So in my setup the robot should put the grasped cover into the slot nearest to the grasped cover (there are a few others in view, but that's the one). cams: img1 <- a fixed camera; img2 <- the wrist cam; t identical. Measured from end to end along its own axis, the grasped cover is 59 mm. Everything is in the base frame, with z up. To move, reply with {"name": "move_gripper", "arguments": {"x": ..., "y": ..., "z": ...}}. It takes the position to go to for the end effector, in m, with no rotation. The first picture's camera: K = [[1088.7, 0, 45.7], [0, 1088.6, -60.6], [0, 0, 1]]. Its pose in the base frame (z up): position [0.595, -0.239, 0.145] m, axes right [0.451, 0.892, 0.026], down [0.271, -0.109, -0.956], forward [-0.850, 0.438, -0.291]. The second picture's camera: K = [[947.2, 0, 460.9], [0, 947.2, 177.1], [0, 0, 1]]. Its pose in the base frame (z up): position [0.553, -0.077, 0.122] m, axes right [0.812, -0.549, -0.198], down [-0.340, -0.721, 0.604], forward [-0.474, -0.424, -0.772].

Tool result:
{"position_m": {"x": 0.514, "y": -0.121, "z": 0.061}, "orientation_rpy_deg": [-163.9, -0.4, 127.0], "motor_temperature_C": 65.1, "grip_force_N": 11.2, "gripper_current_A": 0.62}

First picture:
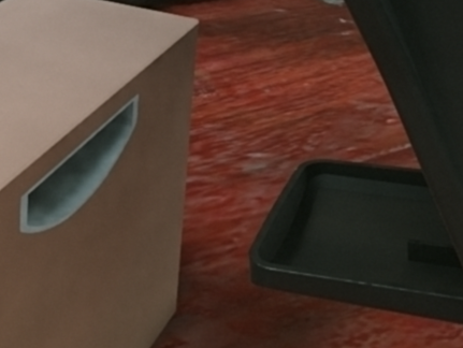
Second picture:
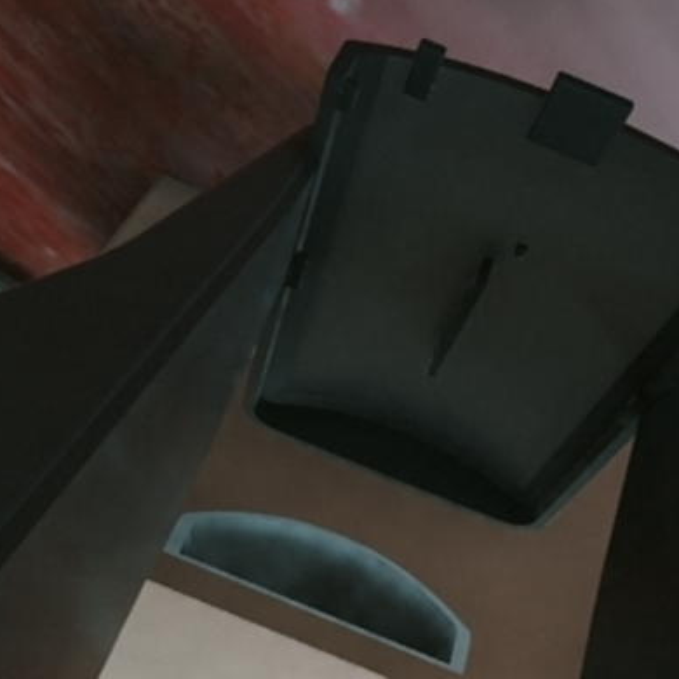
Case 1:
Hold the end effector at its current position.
{"name": "move_gripper", "arguments": {"x": 0.514, "y": -0.121, "z": 0.061}}
